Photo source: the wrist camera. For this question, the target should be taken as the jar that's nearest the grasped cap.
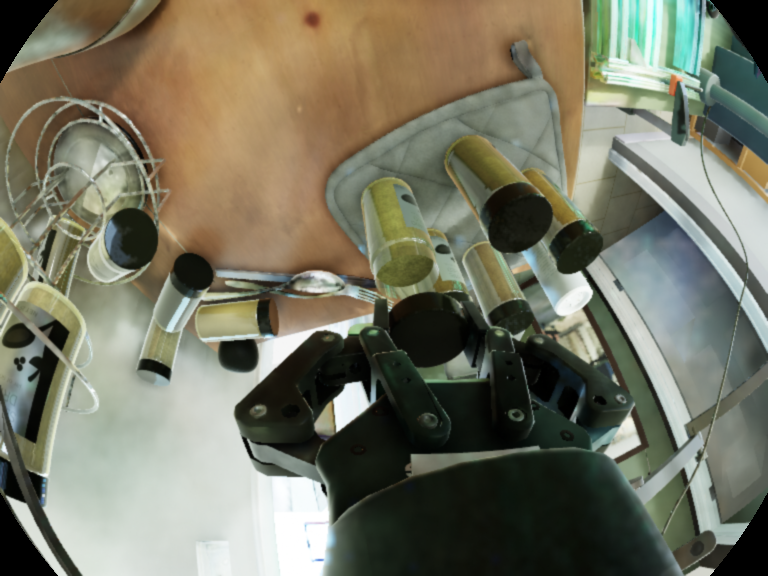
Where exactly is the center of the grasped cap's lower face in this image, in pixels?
[425, 323]

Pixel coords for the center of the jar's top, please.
[404, 267]

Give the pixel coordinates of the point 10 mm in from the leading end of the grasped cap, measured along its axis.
[428, 336]

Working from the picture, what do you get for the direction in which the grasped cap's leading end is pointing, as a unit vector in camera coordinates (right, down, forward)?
[-0.04, -0.59, 0.81]

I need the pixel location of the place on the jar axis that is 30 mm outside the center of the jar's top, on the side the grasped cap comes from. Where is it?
[414, 305]

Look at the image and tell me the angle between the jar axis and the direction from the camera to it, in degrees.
48 degrees

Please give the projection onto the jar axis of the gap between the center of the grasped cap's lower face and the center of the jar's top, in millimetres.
42.9 mm

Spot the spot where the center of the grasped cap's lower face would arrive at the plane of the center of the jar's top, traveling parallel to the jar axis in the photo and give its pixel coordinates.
[410, 267]

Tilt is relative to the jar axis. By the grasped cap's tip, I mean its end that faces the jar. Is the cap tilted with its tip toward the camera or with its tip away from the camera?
It's tilted 15° with its tip away from the camera.

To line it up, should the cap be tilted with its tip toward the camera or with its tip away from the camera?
Tilt it 15° with its tip toward the camera.

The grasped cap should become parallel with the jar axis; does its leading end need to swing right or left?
left
